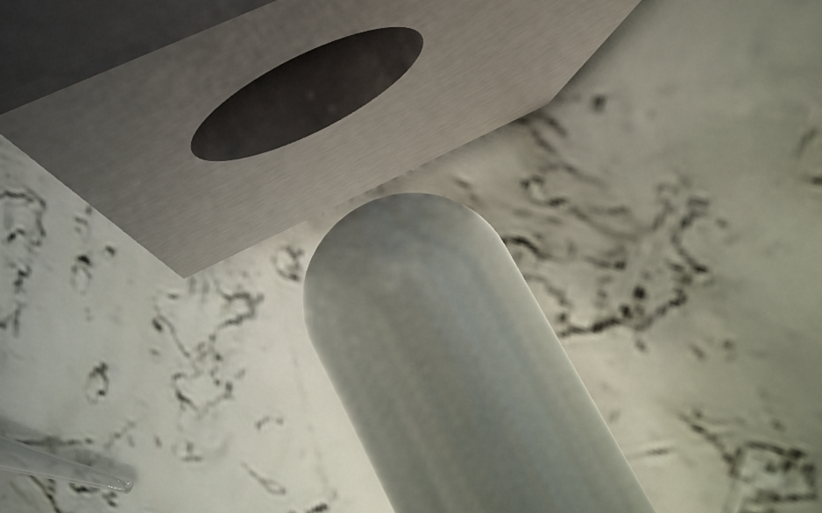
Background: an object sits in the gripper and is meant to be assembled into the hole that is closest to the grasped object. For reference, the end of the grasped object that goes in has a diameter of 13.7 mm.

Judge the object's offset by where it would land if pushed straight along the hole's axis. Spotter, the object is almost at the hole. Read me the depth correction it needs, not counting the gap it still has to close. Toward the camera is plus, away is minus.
+4 mm
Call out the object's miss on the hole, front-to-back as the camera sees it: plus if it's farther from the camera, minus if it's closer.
+4 mm
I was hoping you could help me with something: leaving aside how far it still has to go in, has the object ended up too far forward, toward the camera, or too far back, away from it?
back
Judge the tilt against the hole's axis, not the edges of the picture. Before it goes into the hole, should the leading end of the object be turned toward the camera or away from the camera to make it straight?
toward
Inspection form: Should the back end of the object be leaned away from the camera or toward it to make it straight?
The back end should be leaned 3° away from the camera.
